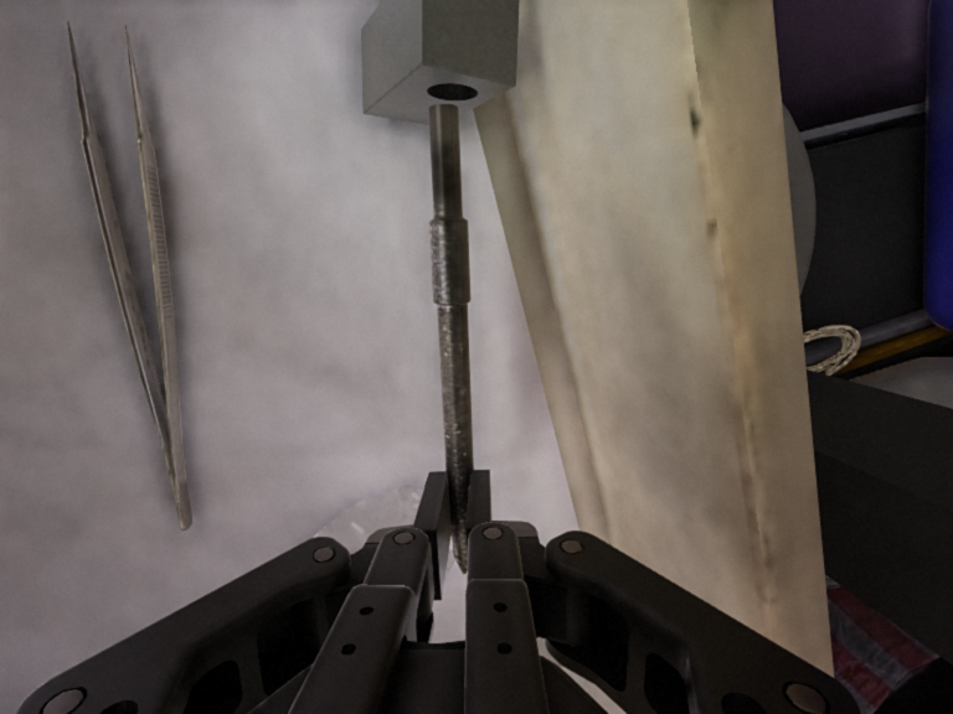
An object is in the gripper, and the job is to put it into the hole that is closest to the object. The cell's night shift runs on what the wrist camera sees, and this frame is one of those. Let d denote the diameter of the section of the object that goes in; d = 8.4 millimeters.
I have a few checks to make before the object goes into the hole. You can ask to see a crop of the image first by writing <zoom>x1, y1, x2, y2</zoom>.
<zoom>330, 30, 530, 230</zoom>
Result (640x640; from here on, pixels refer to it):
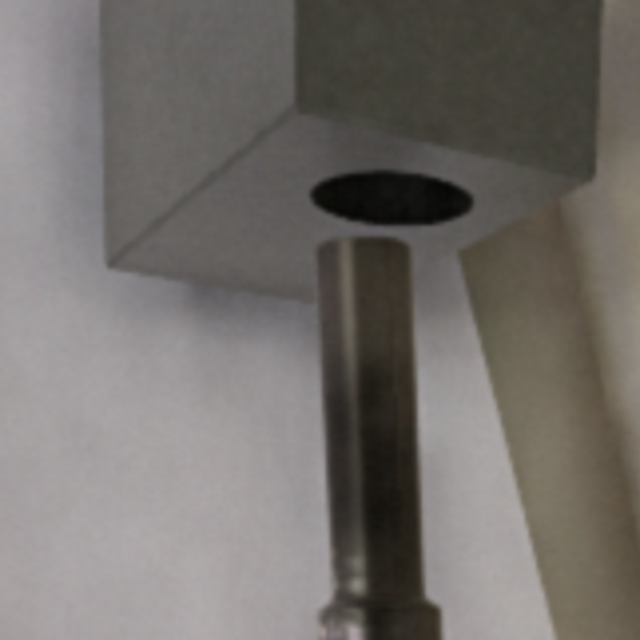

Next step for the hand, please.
Swing the object's rear end 3° left and 2° to the near side, pivoting on its leading end. Shift the object 2 mm right. Then guide it straight in.
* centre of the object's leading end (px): [362, 247]
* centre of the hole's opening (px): [392, 200]
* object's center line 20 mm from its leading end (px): [373, 493]
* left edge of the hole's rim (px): [309, 196]
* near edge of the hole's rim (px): [393, 171]
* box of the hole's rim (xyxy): [310, 171, 473, 226]
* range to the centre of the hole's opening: 14.9 cm
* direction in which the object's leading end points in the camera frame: [-0.03, -0.97, -0.25]
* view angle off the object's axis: 77°
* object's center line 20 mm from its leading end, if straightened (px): [360, 492]
